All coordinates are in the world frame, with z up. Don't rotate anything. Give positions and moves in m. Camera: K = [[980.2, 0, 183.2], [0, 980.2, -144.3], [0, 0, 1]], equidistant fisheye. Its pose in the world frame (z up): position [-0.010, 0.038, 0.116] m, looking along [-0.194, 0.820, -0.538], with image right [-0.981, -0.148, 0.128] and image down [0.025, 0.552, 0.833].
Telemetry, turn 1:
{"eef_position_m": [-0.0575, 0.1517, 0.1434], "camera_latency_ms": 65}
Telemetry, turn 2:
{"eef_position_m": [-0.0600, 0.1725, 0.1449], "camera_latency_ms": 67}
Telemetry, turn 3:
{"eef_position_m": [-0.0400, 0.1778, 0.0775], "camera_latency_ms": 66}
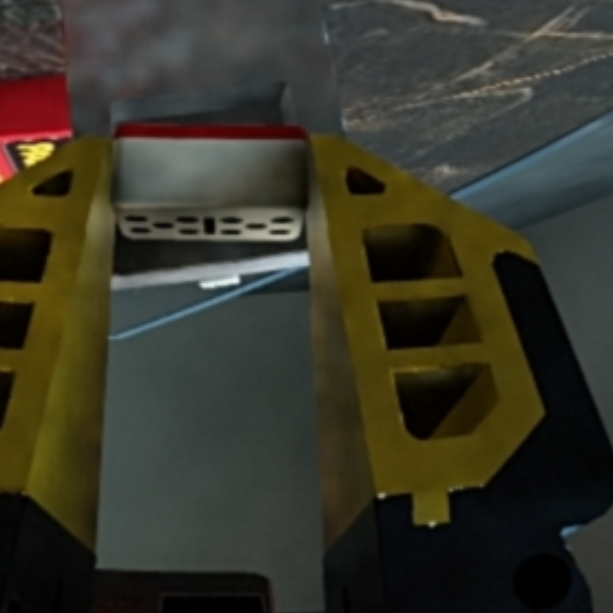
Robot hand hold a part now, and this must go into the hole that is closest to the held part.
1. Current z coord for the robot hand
0.0775

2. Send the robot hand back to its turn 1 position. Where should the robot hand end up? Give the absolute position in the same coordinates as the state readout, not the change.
[-0.0575, 0.1517, 0.1434]
